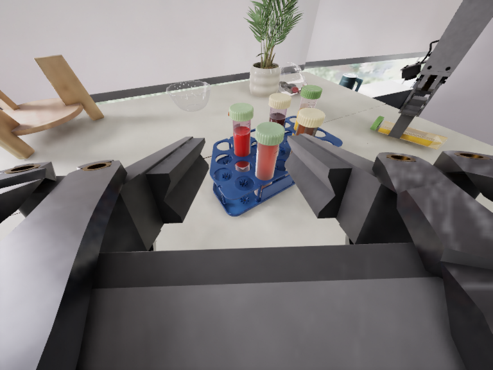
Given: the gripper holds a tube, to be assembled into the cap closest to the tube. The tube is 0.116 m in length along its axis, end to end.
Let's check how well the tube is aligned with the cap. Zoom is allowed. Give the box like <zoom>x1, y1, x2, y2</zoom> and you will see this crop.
<zoom>350, 80, 450, 180</zoom>
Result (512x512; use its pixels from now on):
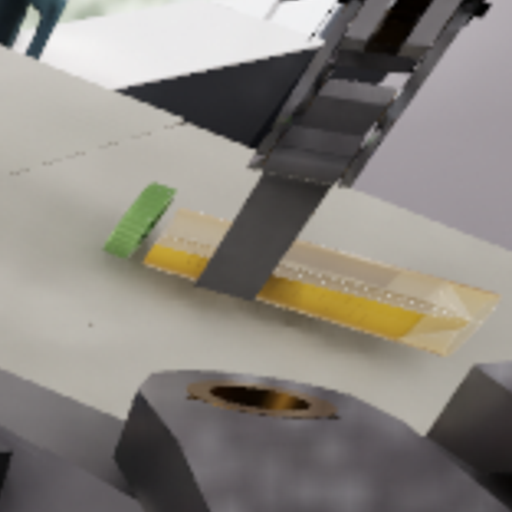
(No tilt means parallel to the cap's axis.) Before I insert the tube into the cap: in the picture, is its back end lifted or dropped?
Lifted
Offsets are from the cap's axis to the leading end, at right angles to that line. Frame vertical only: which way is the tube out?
Toward the bottom
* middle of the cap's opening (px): [151, 226]
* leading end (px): [160, 236]
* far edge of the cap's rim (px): [153, 226]
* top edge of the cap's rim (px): [173, 196]
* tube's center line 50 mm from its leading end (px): [284, 270]
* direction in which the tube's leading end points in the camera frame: [-0.70, -0.51, 0.50]
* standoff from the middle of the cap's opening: 0.0059 m
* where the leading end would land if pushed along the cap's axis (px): [148, 231]
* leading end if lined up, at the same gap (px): [164, 230]
